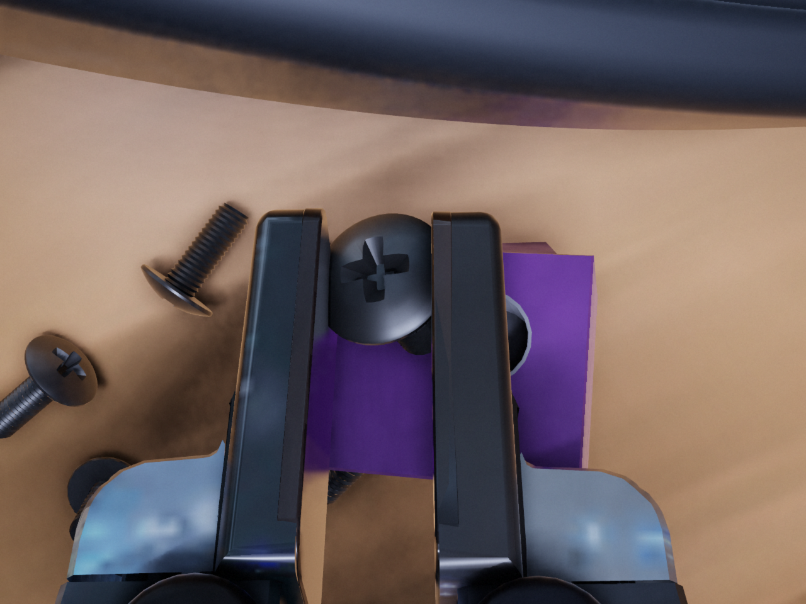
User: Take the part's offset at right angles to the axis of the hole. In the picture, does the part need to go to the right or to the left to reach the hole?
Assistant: It needs to go to the right.

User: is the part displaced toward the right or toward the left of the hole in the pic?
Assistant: toward the left

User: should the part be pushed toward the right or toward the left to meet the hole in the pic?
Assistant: toward the right

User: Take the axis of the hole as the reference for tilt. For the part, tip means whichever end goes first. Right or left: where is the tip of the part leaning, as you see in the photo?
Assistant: right

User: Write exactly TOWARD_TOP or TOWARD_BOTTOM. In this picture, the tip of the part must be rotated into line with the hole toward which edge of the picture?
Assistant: TOWARD_TOP
